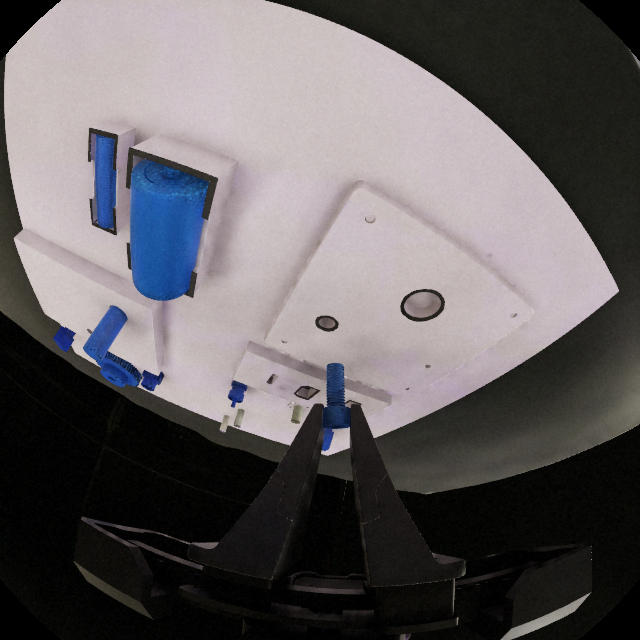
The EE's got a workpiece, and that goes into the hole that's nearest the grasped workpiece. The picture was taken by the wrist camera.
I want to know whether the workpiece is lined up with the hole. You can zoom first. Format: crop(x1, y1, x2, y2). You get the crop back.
crop(290, 310, 430, 450)
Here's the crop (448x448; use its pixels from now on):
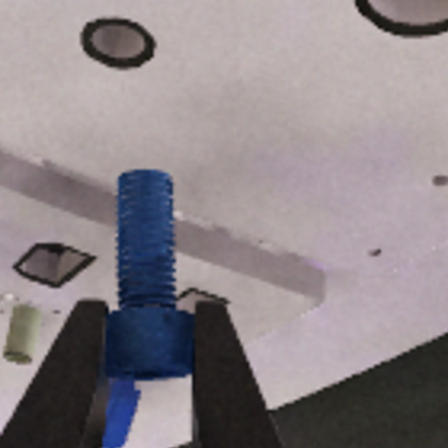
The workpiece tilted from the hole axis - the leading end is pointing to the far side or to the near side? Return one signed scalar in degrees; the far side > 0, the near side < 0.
-10
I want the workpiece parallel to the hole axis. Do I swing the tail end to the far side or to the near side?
near side
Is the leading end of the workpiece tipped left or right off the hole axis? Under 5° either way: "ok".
left
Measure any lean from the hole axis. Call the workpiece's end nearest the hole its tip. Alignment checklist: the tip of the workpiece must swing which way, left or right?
right
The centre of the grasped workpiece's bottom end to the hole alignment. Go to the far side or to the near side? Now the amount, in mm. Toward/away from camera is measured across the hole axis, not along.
far side, 0.9 mm
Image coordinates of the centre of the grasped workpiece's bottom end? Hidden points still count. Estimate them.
(145, 179)
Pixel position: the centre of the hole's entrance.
(118, 43)
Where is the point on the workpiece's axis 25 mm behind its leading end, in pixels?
(148, 351)
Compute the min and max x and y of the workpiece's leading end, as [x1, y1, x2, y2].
[116, 168, 173, 189]
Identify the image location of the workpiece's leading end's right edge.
(174, 179)
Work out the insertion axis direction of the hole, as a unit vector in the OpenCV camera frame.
[0.15, -0.74, 0.66]
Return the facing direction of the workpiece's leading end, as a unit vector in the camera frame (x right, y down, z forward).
[0.00, -0.86, 0.51]
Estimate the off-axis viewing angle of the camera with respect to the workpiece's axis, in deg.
69°
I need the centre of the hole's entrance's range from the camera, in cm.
14.6 cm
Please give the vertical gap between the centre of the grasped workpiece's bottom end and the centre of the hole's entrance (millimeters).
25.2 mm
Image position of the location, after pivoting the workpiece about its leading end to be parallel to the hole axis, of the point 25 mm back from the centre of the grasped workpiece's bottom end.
(122, 339)
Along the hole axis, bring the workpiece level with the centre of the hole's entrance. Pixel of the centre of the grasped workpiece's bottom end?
(163, 47)
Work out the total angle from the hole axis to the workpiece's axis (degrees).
14°
